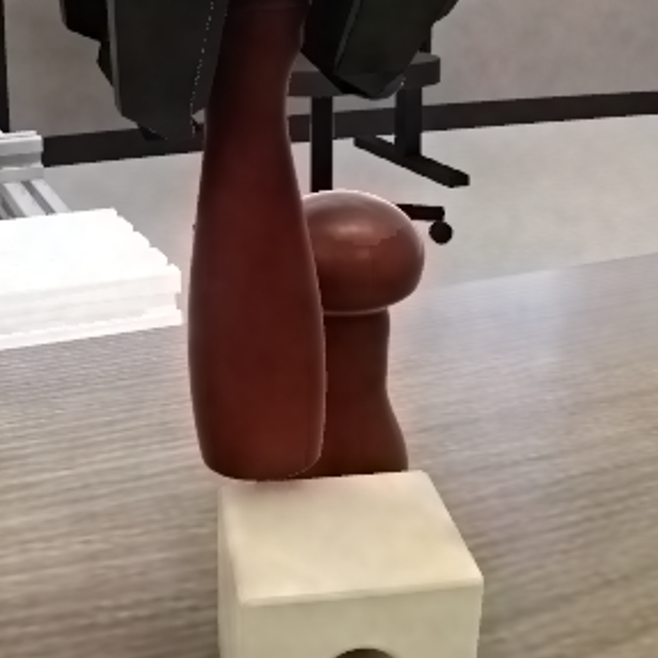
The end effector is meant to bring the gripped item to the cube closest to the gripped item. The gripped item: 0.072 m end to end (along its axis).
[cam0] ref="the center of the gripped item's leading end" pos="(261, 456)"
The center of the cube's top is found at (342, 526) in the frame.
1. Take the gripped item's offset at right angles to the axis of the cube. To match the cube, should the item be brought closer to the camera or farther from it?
Closer
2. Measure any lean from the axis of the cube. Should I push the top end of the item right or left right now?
Right
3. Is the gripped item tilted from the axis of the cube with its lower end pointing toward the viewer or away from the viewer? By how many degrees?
2 deg toward
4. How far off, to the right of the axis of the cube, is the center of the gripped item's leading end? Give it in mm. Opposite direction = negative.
-11.0
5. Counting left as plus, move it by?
-11.0 mm
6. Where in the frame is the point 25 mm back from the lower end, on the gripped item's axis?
(253, 287)
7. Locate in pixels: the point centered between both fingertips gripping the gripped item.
(223, 67)
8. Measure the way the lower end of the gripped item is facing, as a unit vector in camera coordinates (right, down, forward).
[0.04, 0.96, 0.27]
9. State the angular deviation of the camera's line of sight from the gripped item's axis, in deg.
64
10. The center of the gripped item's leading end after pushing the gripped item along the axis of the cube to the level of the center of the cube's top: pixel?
(261, 464)
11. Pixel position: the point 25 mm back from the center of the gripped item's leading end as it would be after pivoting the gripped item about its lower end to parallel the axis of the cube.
(259, 289)
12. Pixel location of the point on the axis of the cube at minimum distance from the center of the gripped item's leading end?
(343, 518)
